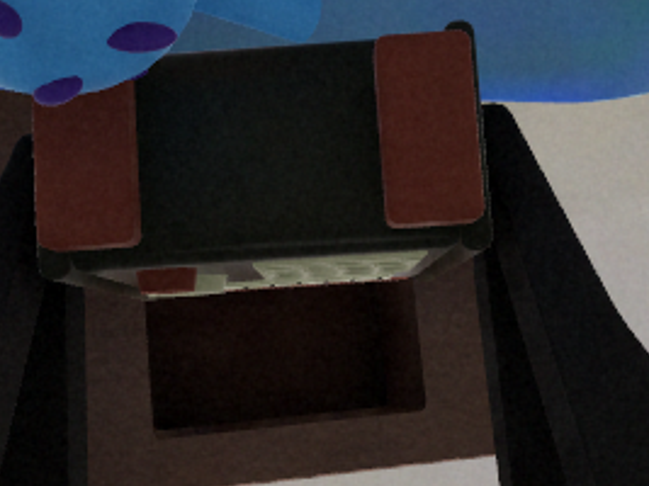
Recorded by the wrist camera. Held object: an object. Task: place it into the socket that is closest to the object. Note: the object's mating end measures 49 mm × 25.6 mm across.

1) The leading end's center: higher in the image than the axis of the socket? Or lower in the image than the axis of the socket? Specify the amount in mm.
21 mm higher
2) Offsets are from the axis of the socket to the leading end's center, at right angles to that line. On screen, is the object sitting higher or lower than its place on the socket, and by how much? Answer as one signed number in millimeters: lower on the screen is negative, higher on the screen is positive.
+21 mm
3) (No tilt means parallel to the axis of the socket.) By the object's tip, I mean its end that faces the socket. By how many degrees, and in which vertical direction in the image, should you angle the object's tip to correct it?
2.2° down
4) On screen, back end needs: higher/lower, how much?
Higher, 2.2°
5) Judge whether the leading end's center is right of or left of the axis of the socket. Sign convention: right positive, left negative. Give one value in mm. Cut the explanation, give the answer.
-4
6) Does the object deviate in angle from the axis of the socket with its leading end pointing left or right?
Right
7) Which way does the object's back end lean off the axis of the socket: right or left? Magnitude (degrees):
10.5° left
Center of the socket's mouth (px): (287, 348)
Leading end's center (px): (283, 217)
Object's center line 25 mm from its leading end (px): (275, 194)
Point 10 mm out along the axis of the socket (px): (295, 347)
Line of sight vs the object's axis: 7.9°
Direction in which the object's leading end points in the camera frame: [0.01, 0.11, 0.99]
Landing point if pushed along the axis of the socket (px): (268, 235)
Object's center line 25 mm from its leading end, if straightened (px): (307, 188)
